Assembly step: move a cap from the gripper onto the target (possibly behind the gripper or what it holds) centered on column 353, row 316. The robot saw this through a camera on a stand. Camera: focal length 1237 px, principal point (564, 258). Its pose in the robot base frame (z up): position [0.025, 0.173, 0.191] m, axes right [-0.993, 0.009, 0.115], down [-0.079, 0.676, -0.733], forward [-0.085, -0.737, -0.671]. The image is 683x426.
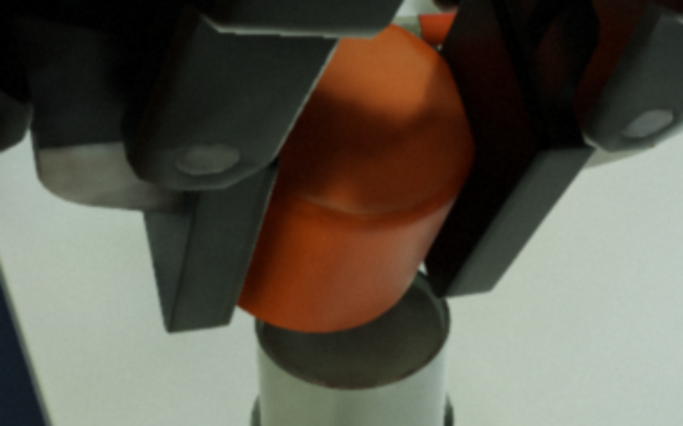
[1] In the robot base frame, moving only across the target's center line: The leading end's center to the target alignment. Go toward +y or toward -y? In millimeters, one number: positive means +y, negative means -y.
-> 3
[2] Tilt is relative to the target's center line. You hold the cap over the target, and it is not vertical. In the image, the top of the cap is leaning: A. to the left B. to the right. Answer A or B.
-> B
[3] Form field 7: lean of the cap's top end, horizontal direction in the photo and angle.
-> Right, 12°
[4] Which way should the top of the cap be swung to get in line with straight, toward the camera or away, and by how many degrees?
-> Away from the camera, 19°
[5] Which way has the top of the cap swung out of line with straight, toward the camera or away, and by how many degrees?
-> Toward the camera, 19°
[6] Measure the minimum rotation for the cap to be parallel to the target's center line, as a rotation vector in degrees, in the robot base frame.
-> [17, 14, 0]
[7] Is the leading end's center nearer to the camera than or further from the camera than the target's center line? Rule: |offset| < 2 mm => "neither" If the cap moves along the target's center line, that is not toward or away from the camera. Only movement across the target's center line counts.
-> further
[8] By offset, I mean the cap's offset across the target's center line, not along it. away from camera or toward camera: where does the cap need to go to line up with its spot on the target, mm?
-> toward camera, 4 mm
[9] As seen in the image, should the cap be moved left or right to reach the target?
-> Right
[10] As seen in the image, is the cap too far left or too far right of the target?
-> Too far left
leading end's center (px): (309, 228)
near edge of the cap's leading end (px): (301, 332)
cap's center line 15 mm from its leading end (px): (334, 161)
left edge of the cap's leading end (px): (189, 218)
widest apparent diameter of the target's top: 196 px
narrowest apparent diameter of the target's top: 136 px
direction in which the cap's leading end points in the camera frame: [-0.35, 0.47, 0.81]
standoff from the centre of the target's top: 11 mm
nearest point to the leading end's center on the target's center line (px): (353, 250)
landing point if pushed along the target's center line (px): (311, 295)
